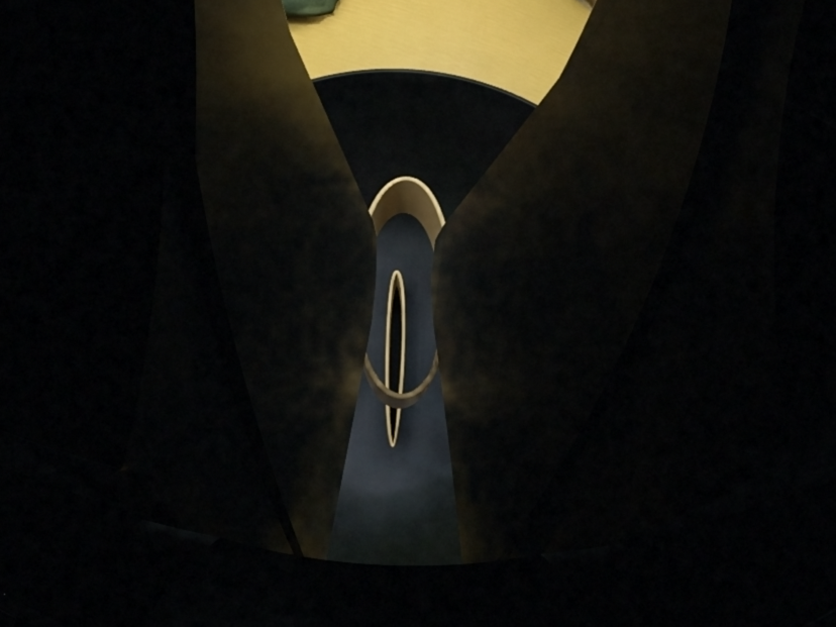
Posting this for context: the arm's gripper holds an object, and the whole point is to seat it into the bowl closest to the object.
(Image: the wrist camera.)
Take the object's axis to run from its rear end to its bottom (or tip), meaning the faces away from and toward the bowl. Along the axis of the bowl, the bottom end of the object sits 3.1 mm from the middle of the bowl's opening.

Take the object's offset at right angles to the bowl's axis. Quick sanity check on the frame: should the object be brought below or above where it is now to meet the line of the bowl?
Below

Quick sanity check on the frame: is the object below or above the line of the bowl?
Above

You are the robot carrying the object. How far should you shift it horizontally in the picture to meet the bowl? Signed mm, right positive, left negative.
-0.6 mm

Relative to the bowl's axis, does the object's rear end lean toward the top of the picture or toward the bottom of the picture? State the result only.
Up

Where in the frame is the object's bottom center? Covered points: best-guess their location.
[401, 302]

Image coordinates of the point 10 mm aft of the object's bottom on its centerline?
[403, 286]

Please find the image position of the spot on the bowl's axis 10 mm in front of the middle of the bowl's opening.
[399, 324]

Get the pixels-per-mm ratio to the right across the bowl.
4.1

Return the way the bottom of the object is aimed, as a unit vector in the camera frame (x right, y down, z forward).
[0.00, 0.47, 0.88]

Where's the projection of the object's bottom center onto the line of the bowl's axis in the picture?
[399, 330]

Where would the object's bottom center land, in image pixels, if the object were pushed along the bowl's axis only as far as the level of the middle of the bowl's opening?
[400, 305]
